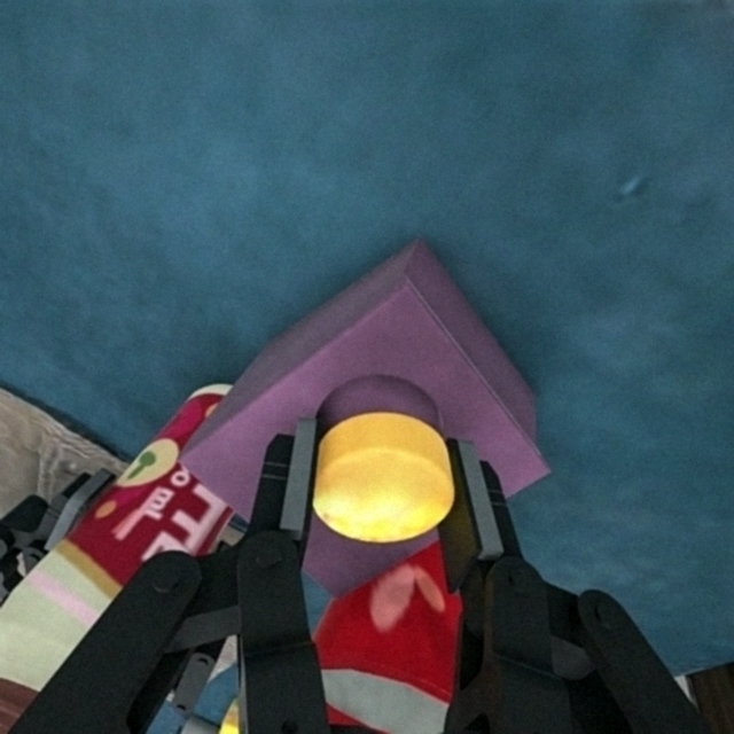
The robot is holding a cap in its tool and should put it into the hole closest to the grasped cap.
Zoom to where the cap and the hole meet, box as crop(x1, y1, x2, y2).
crop(230, 280, 530, 580)
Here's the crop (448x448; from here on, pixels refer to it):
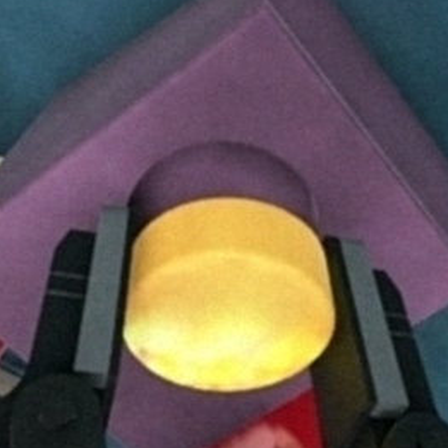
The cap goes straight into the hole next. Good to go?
Not yet. Swing the cap's rear end 14° towards the camera, pivoting on its leading end. Move the cap 4.0 mm away from the camera. Then slide it straight in.
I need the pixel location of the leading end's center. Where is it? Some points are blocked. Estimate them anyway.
[227, 262]
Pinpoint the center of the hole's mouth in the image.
[221, 229]
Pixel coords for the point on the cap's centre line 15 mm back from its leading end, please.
[230, 326]
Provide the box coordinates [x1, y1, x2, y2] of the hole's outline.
[123, 140, 318, 309]
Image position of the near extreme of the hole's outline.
[213, 139]
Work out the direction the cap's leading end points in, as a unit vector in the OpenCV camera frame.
[-0.01, -0.60, 0.80]
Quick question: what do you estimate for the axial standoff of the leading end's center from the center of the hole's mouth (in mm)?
19.5 mm
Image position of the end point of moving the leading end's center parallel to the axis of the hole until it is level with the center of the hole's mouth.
[223, 213]
